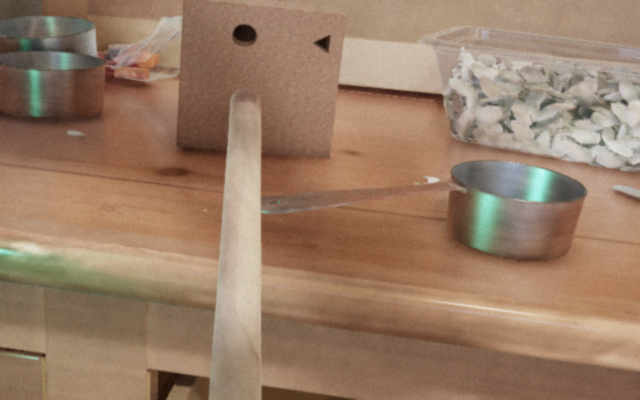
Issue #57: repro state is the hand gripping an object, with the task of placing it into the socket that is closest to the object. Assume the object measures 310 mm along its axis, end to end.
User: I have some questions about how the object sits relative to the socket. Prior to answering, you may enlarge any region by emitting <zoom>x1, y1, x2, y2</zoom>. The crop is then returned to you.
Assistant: <zoom>160, 0, 340, 180</zoom>
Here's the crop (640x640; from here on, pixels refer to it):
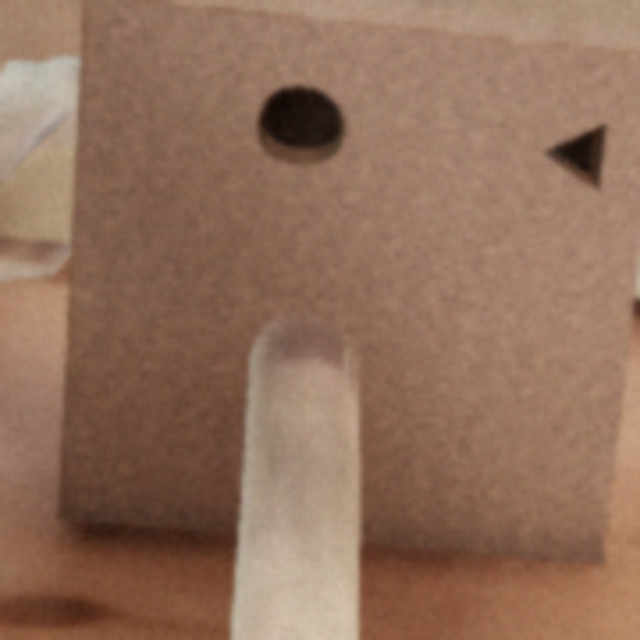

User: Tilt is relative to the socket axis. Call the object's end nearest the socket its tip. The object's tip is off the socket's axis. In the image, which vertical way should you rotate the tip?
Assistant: Down

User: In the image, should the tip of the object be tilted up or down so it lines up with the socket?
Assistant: down

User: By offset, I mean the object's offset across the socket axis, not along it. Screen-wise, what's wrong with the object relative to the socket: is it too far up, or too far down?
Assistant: It's too far down on the screen.

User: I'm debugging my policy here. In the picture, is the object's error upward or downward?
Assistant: Downward

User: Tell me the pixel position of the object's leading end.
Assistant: [304, 349]

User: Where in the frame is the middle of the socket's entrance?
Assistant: [300, 128]

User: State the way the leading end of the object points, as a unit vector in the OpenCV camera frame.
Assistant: [-0.06, -0.59, 0.81]

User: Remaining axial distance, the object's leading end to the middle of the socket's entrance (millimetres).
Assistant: Unclear from nearly end-on: probably 120 to 165 mm. A side view would settle it.

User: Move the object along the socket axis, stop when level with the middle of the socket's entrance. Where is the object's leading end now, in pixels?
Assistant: [318, 157]
